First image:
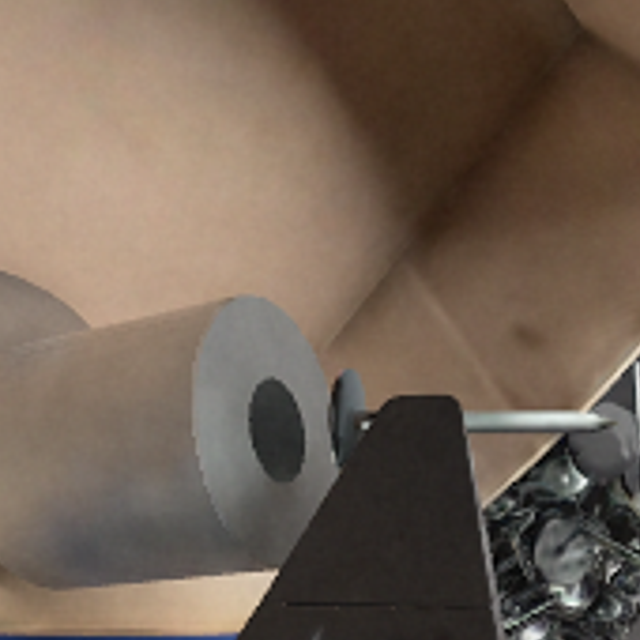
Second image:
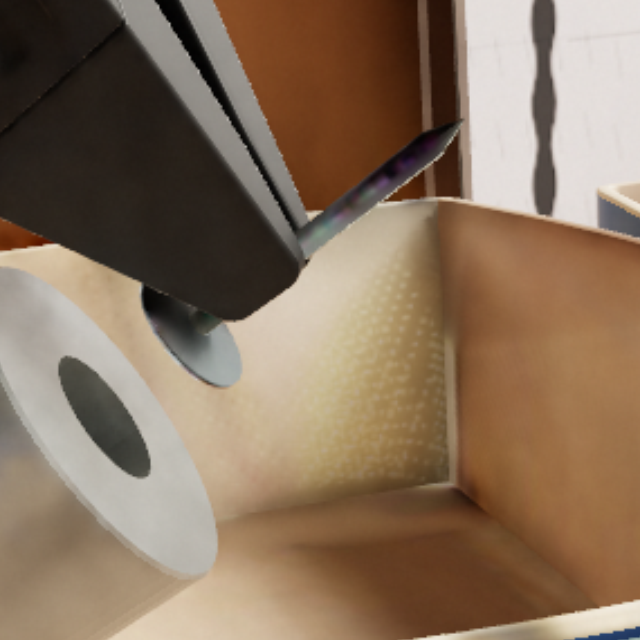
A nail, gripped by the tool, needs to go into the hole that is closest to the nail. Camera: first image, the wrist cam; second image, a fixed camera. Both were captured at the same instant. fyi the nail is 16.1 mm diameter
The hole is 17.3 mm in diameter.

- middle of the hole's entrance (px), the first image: [278, 430]
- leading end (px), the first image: [340, 422]
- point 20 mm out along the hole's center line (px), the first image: [394, 412]
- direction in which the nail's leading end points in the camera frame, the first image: [-0.98, -0.01, 0.20]
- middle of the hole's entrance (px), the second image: [105, 416]
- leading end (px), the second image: [183, 336]
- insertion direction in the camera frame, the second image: [-0.77, 0.55, 0.33]
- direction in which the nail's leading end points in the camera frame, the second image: [-0.67, 0.53, 0.52]
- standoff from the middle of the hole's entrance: 13 mm
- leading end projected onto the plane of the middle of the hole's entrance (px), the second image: [99, 396]
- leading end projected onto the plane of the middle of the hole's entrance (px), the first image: [267, 433]
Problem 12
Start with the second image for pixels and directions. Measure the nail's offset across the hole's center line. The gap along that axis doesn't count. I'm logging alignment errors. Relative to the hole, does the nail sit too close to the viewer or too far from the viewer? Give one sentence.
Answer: It sits too far from the viewer.
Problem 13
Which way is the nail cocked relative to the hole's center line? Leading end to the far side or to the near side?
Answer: far side
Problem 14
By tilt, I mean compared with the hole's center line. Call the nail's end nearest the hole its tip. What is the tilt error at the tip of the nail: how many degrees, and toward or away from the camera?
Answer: 12° away from the camera
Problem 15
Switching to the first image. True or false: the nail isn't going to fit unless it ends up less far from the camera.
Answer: False
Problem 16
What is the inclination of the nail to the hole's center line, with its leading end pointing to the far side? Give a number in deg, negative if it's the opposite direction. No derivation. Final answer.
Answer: -8
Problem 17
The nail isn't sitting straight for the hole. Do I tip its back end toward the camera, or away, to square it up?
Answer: Toward
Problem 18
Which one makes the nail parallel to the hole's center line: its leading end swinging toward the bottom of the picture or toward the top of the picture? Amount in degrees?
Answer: down, 9°
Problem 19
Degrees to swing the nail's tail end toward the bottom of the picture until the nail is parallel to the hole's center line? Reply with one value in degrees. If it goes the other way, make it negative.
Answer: -9
